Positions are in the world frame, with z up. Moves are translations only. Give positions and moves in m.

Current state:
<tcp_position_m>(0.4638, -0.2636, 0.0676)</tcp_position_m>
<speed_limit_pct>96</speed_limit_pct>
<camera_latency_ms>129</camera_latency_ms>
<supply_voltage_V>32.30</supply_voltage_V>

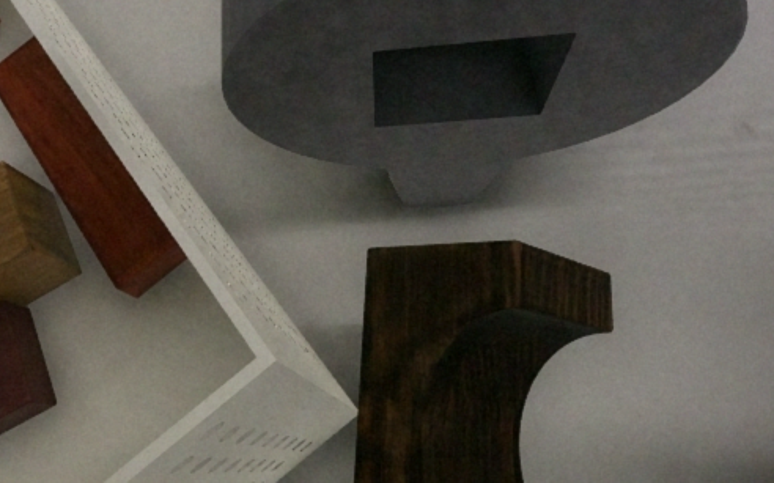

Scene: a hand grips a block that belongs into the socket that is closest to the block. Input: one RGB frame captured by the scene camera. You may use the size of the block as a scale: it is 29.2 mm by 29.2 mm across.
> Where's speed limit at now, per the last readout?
96%

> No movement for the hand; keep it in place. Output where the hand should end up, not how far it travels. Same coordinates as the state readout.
(0.4638, -0.2636, 0.0676)
